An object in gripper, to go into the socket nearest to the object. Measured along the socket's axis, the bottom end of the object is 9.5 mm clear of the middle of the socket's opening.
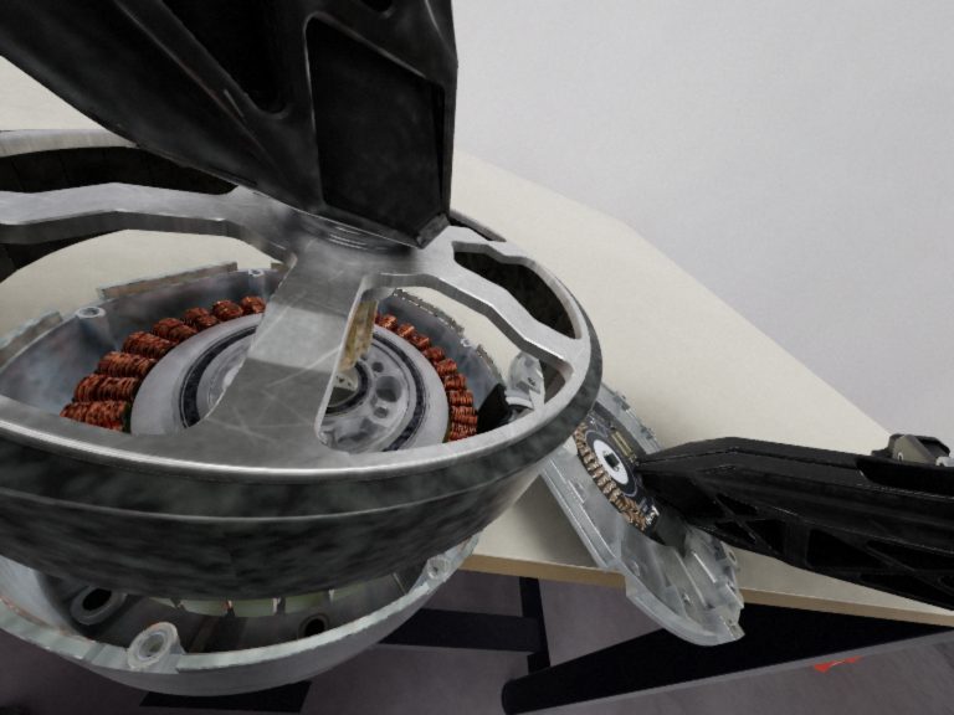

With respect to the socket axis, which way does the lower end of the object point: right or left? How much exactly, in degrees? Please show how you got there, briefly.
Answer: Lower end at (339, 361)
20 mm back along its center line: (350, 272)
If it were straight, that would be at (352, 274)
The difference has a component of 2.3 px left
At about 6.53 px/mm, that's 2.3 / 6.53 = 0.4 mm
Its upper end leans asin(0.4 / 20) = 1° that way, so its lower end points right
=> 1 degree right
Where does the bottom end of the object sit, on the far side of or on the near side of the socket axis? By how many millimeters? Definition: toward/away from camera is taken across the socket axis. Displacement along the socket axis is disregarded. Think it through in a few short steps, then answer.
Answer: Lower end at (339, 361), socket at (322, 379)
Gap along the axis ≈ 9.5 mm
Pushed straight in, it lands at (335, 392)
Its miss has a component of 12.4 px to the near side
Scale that way ≈ 3.32 px/mm
Offset = 12.4 / 3.32 = 3.7 mm
=> 3.7 mm to the near side
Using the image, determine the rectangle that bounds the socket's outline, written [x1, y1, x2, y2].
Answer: [283, 356, 358, 404]
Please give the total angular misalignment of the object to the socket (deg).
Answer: 1
